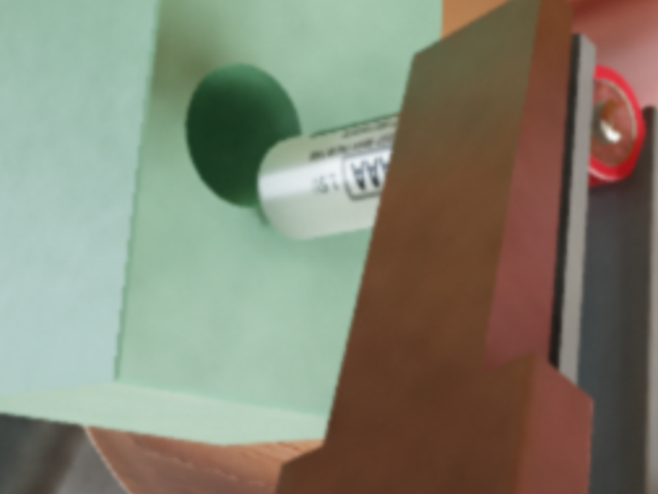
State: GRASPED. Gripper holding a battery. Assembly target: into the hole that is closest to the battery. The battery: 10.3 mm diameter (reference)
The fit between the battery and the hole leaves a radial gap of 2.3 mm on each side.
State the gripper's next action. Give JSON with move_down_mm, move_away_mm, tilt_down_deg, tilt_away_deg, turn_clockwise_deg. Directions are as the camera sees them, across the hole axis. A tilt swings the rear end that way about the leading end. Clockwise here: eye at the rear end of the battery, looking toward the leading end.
{"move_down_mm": -6.5, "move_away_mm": -3.7, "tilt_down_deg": 0, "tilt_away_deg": 0, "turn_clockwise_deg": 0}
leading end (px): (294, 189)
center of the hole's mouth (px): (245, 134)
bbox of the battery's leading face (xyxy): [255, 139, 333, 239]
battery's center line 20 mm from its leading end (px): (426, 160)
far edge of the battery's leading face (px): (331, 180)
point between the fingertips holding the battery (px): (560, 103)
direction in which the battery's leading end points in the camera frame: [-0.66, 0.24, 0.71]
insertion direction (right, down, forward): [-0.66, 0.24, 0.72]
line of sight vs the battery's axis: 39.6°
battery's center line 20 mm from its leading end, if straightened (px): (425, 161)
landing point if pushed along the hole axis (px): (287, 190)
